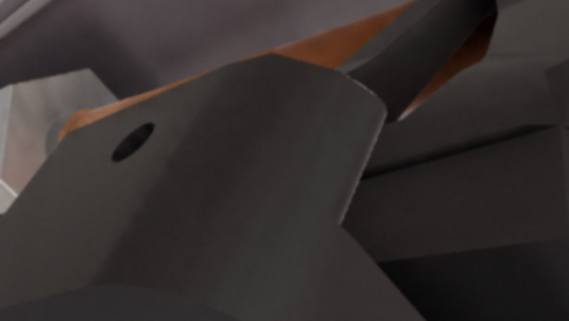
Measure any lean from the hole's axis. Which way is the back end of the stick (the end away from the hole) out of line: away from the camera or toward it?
Toward it
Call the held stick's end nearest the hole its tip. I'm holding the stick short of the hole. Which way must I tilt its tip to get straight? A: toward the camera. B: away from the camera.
A
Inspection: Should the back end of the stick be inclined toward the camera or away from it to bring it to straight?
The back end should be inclined 7° away from the camera.
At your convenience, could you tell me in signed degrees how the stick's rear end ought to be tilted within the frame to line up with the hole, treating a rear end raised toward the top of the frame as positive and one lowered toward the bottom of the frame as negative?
+3°
